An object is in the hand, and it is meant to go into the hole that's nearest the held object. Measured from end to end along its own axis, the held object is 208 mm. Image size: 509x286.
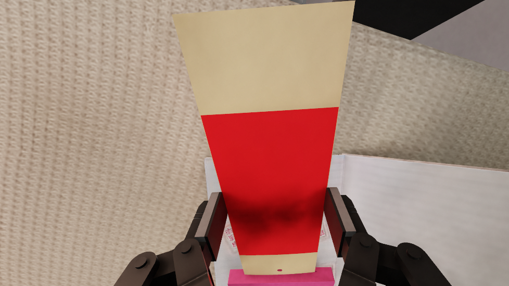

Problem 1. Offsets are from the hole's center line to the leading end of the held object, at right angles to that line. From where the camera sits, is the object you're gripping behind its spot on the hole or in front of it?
In front

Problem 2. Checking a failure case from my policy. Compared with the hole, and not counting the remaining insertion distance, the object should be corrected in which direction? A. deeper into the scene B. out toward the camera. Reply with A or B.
A

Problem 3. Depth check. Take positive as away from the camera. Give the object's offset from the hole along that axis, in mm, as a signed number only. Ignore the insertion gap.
-2.0

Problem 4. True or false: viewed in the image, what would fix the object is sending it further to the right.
True

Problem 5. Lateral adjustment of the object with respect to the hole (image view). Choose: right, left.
Right

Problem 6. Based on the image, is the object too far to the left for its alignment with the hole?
Yes
